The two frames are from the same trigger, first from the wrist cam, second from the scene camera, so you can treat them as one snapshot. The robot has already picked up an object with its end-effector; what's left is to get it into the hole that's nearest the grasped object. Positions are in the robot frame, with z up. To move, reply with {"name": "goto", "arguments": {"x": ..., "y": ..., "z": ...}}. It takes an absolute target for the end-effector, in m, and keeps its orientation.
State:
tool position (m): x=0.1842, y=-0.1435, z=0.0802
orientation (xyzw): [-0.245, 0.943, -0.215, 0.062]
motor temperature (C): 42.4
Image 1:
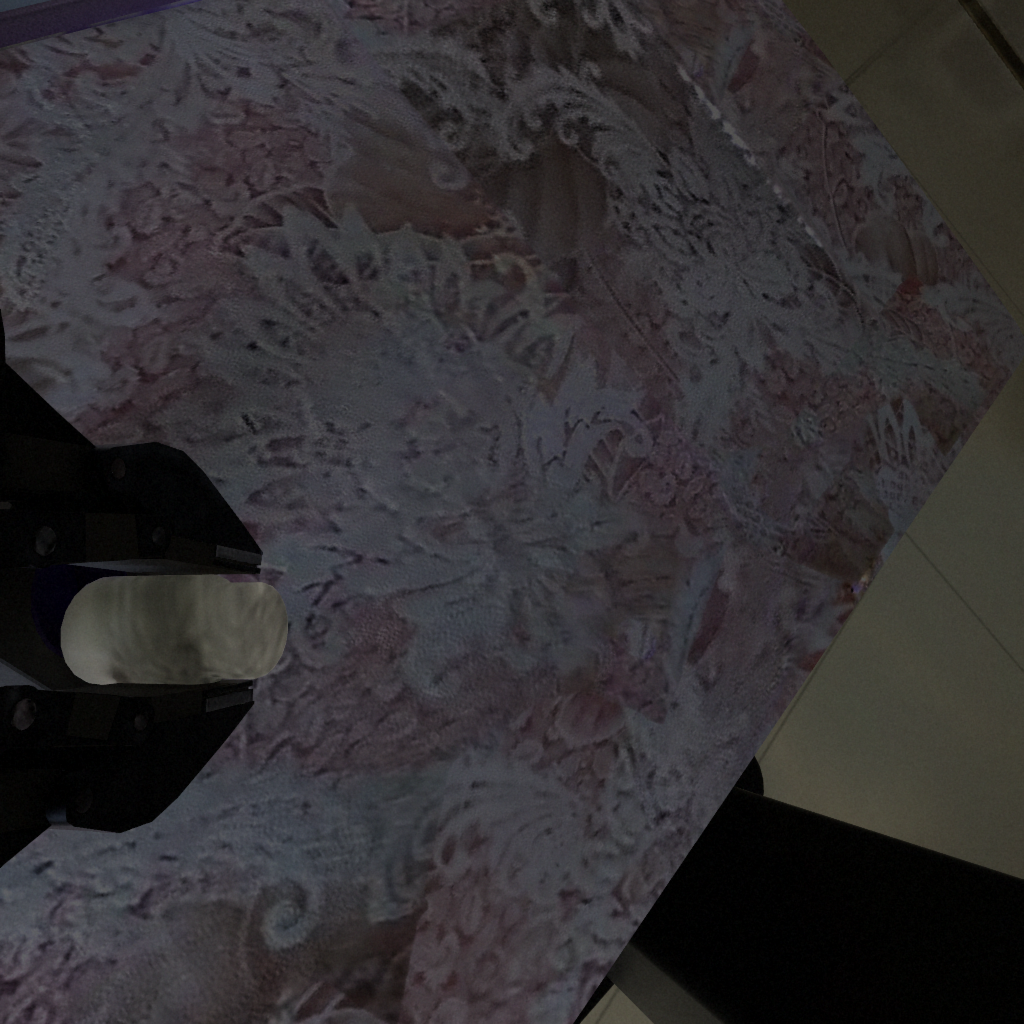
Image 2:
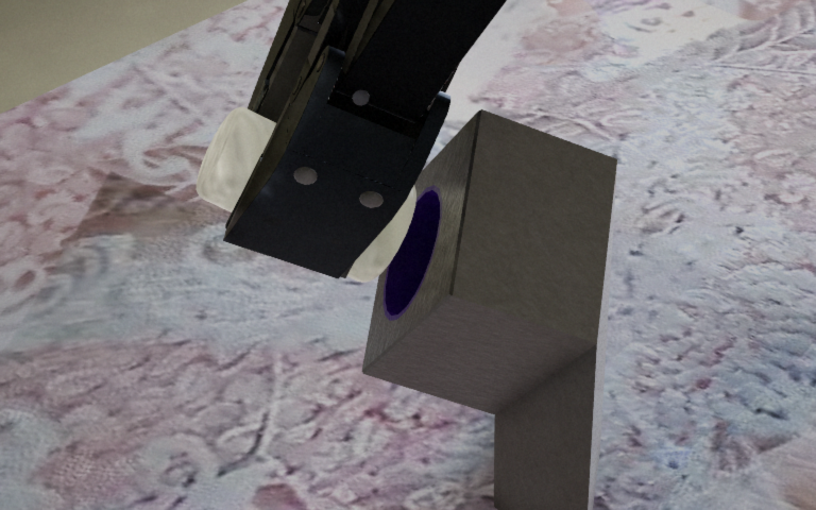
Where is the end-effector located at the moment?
x=0.1842, y=-0.1435, z=0.0802
